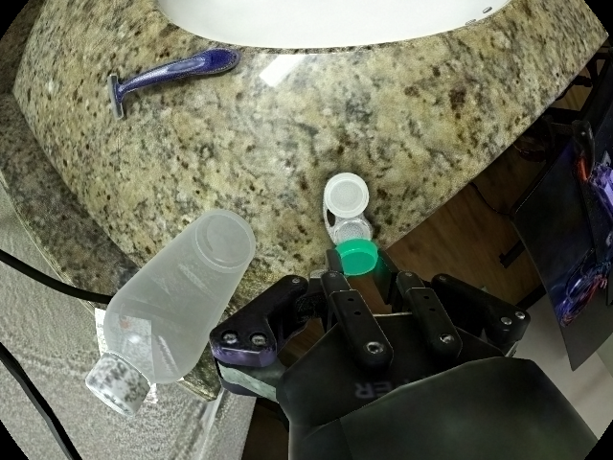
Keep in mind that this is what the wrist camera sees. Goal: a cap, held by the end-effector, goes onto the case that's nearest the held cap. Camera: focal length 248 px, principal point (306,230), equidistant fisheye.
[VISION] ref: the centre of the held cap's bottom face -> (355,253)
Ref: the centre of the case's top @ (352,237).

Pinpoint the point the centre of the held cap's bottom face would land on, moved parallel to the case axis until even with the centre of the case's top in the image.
(353,242)
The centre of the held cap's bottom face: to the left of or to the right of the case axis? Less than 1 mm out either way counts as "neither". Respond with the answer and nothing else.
neither
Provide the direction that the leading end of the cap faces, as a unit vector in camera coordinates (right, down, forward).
[0.01, -0.72, 0.70]
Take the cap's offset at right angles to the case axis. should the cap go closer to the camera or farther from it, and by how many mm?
closer to the camera, 3.8 mm
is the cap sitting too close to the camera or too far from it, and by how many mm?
too far from the camera, 3.8 mm
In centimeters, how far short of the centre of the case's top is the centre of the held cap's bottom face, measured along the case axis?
1.67 cm
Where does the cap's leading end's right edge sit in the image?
(377,250)
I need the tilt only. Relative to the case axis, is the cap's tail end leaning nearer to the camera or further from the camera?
Further
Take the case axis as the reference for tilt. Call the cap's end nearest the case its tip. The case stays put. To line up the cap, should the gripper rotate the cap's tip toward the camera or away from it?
Rotate the tip 20° away from the camera.
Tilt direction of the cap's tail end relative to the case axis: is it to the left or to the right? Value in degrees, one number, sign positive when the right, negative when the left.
0
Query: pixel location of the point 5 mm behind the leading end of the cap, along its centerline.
(355,259)
